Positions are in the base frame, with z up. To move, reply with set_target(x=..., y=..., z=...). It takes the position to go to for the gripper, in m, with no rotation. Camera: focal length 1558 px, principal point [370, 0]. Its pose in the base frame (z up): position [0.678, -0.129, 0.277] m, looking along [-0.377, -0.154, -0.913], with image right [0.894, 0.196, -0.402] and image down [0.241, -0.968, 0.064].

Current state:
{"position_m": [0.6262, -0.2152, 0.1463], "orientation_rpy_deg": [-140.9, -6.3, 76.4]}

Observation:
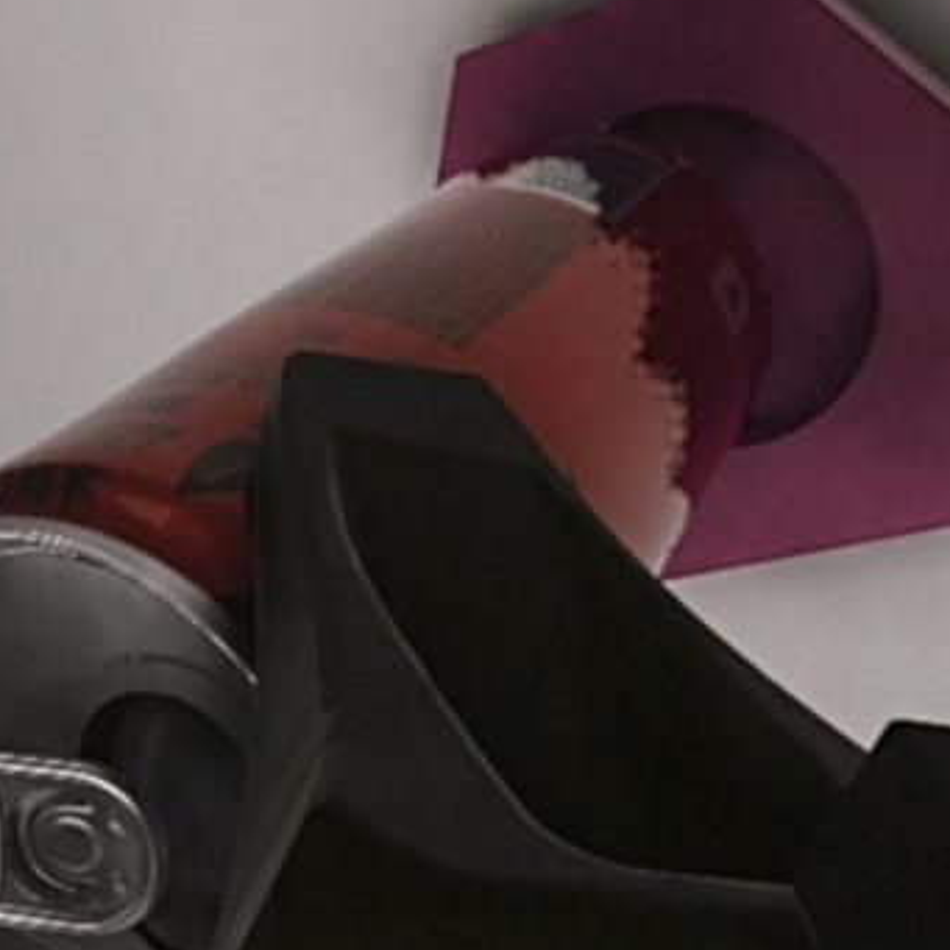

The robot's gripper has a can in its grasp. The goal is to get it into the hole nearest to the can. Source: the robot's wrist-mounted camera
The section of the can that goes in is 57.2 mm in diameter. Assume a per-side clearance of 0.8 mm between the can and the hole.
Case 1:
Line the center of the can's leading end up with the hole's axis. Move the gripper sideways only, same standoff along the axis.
set_target(x=0.6378, y=-0.2122, z=0.1463)
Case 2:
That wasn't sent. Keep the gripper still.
set_target(x=0.6262, y=-0.2152, z=0.1463)
